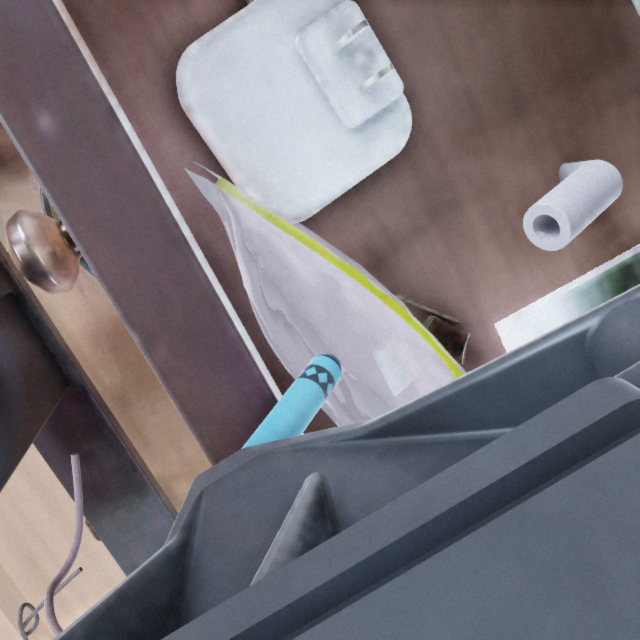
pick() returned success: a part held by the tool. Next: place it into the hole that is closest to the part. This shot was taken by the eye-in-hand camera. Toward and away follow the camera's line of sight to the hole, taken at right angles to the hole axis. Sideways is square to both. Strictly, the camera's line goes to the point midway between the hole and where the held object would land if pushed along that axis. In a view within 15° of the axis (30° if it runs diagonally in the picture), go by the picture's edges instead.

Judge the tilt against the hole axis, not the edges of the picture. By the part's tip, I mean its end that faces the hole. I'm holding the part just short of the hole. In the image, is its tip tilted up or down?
Up
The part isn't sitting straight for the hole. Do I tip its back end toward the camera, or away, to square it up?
Away
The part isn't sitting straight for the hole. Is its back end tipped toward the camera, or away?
Toward
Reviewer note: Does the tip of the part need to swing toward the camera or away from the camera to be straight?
The tip needs to swing 15° toward the camera.
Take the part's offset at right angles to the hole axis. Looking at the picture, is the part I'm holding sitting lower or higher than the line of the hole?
higher
